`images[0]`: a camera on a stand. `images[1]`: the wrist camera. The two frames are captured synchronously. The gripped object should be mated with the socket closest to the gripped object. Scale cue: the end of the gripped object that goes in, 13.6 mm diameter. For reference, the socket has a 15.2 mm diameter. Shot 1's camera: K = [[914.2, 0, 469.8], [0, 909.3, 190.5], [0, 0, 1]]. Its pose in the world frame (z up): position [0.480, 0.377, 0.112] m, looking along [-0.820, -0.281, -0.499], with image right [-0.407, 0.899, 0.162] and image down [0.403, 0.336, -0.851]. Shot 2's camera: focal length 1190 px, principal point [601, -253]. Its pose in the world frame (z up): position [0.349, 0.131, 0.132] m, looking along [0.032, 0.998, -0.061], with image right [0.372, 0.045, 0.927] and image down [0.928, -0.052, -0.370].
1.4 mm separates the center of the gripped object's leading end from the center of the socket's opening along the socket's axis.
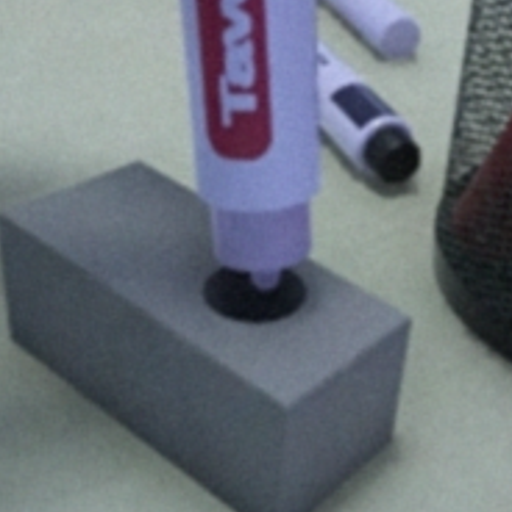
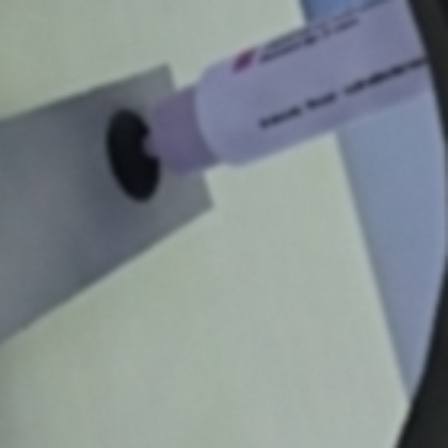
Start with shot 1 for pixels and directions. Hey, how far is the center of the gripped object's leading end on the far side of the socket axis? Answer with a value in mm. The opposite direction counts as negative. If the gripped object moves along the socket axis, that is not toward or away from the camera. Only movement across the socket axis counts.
-1.1
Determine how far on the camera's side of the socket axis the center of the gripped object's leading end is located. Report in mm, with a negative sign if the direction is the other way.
1.1
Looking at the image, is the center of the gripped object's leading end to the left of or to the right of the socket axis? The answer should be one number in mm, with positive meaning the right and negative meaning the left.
1.5
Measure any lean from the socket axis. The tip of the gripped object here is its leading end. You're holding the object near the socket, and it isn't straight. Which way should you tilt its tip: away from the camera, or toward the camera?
away
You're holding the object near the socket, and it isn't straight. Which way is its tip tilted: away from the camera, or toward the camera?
toward
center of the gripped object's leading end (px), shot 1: [266, 287]
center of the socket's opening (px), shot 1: [255, 290]
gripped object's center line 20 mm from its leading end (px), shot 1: [258, 163]
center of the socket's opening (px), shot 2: [134, 154]
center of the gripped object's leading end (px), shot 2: [147, 147]
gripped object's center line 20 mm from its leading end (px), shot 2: [248, 106]
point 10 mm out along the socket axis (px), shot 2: [190, 133]
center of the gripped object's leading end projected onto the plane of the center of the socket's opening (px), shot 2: [139, 150]
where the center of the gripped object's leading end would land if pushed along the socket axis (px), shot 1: [265, 295]
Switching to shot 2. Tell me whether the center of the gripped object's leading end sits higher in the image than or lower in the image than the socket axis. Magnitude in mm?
0.3 mm higher
